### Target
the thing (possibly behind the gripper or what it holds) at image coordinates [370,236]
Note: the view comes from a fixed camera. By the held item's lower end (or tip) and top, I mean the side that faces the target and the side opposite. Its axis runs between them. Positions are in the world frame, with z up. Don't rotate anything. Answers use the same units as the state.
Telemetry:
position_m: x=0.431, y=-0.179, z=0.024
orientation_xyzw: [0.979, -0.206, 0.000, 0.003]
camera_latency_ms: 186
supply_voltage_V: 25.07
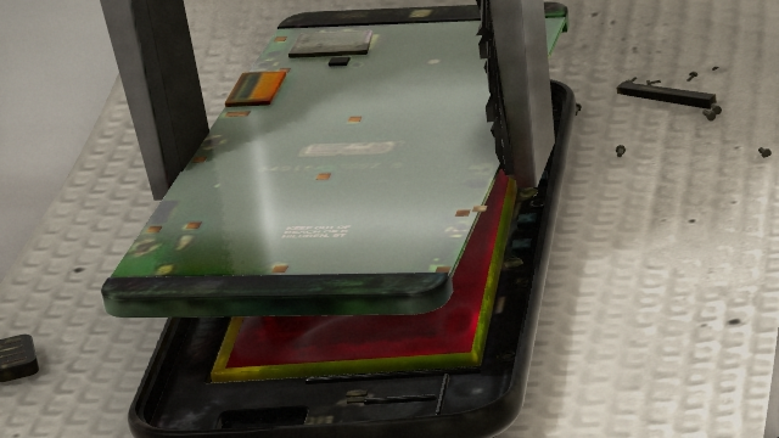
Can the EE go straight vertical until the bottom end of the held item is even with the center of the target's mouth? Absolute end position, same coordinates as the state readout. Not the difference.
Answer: x=0.431, y=-0.179, z=0.012
